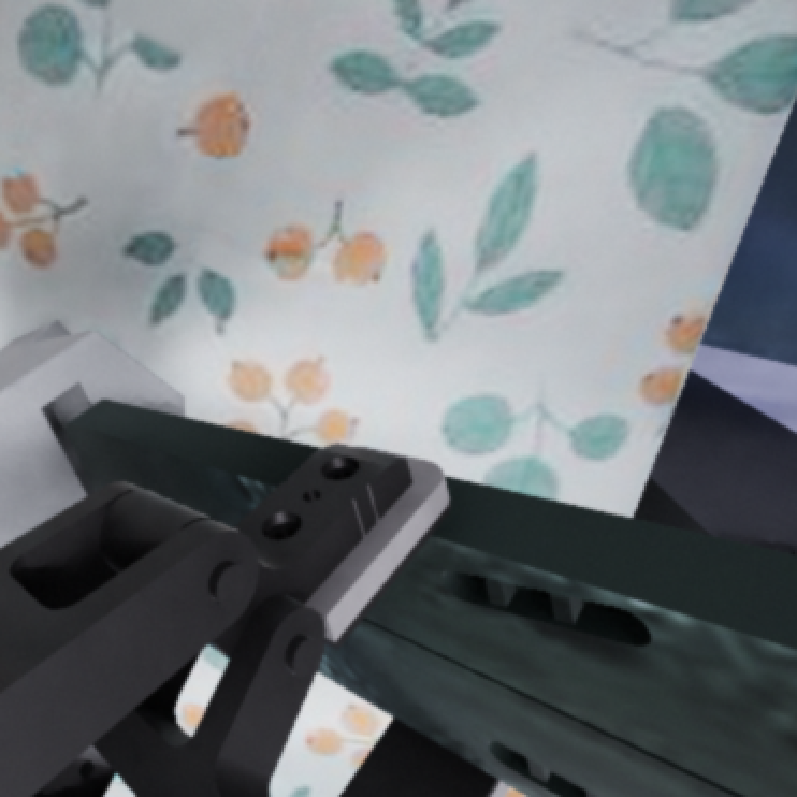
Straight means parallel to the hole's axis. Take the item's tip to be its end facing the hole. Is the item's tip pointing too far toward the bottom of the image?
No

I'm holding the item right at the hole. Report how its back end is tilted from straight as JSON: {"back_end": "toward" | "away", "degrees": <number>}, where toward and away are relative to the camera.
{"back_end": "toward", "degrees": 2}

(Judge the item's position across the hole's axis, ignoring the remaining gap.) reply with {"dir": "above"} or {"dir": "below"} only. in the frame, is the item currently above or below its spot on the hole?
{"dir": "below"}

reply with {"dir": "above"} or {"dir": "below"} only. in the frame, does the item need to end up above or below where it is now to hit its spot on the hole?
{"dir": "above"}

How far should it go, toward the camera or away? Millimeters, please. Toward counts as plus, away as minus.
+2.0 mm

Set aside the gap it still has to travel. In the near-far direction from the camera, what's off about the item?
It's too far from the camera.

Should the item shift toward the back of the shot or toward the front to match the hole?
Toward the front
